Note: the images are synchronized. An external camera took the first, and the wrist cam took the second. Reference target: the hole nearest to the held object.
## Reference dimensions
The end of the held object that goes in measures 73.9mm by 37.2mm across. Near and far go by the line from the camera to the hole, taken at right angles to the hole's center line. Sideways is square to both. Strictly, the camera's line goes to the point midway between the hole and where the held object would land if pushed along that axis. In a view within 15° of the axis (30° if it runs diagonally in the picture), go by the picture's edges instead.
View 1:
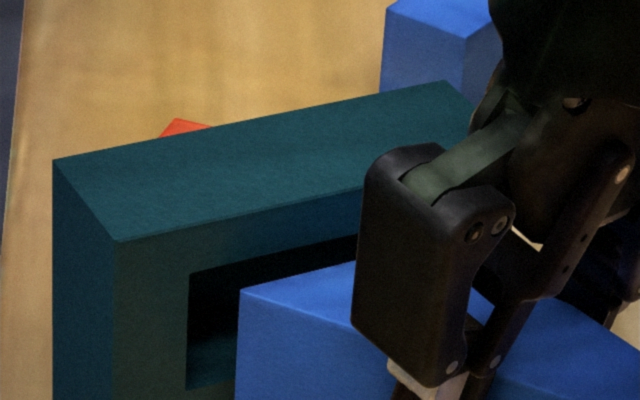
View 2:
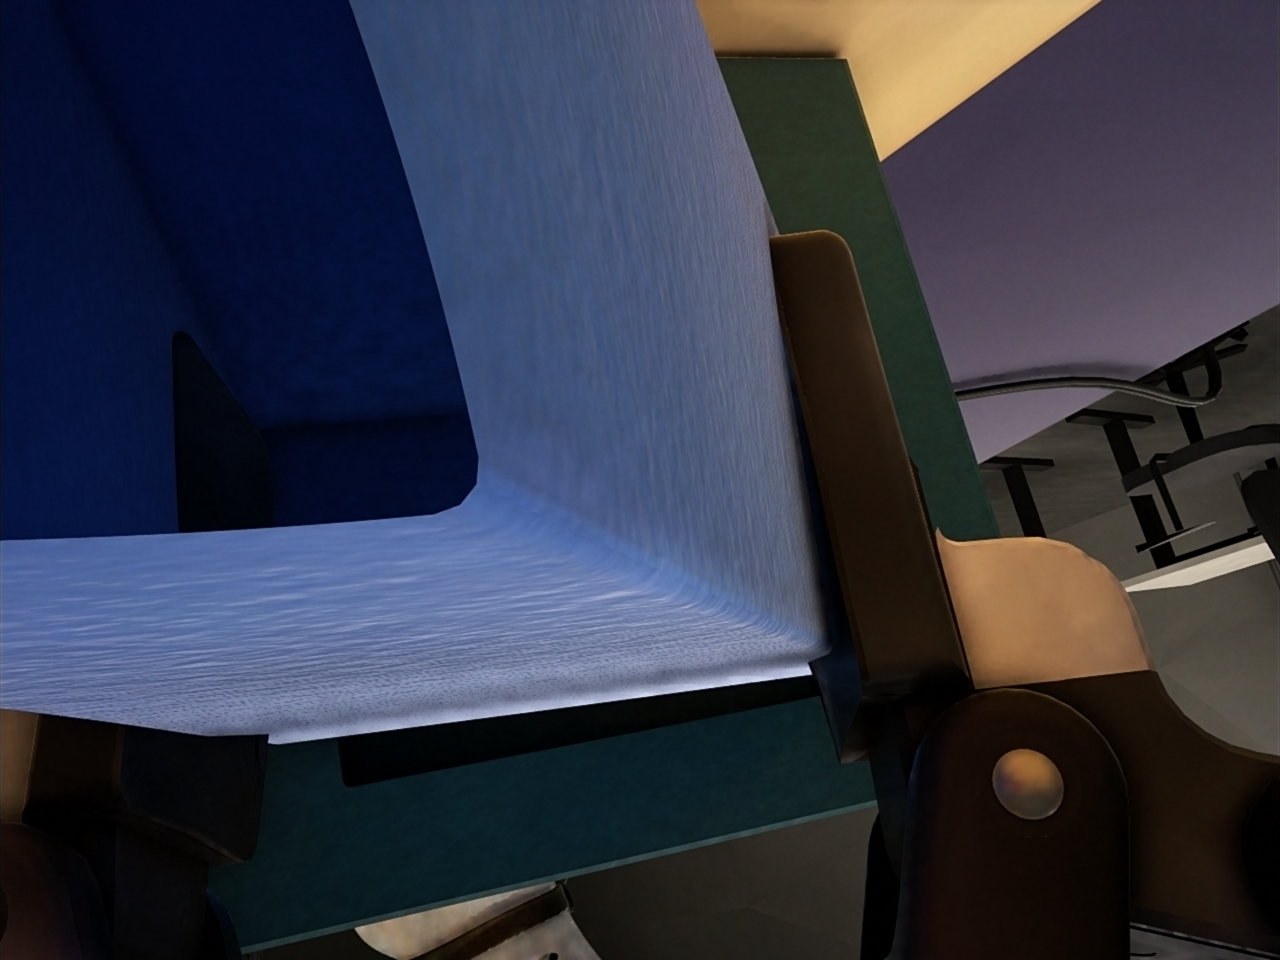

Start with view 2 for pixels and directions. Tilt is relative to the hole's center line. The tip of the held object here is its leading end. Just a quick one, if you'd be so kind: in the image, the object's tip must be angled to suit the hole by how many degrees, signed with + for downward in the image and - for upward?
+7°
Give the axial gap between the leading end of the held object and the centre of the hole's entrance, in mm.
8
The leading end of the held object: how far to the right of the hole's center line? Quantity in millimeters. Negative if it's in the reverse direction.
-8
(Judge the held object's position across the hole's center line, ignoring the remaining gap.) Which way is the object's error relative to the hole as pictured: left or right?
Left
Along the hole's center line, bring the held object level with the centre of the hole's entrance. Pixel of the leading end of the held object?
(562, 569)
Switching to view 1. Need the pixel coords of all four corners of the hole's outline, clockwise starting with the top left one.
(189, 272), (438, 214), (426, 329), (184, 391)
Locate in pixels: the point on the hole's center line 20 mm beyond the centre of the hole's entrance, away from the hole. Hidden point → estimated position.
(347, 341)
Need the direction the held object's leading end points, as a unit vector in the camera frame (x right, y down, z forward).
[-0.55, -0.39, 0.74]
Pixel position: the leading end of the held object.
(350, 319)
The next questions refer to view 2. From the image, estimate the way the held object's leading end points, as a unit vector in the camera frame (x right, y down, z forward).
[-0.20, 0.24, 0.95]
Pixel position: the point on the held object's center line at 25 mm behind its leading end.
(611, 507)
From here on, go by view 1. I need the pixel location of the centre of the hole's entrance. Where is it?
(312, 302)
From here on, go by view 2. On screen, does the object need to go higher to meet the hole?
No
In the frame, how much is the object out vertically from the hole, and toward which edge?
1 mm, toward the top edge
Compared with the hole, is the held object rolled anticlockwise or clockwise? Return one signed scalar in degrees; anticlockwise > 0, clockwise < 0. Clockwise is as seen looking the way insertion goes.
-3
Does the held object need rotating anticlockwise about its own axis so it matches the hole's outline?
yes
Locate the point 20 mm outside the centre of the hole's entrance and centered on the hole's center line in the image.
(665, 533)
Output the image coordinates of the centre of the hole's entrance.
(620, 579)
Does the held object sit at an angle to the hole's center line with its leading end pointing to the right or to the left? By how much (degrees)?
4° right
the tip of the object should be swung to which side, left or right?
left
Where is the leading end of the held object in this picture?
(576, 551)
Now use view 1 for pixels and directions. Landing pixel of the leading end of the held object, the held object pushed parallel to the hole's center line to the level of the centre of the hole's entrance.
(336, 303)
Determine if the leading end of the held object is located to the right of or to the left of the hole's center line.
right
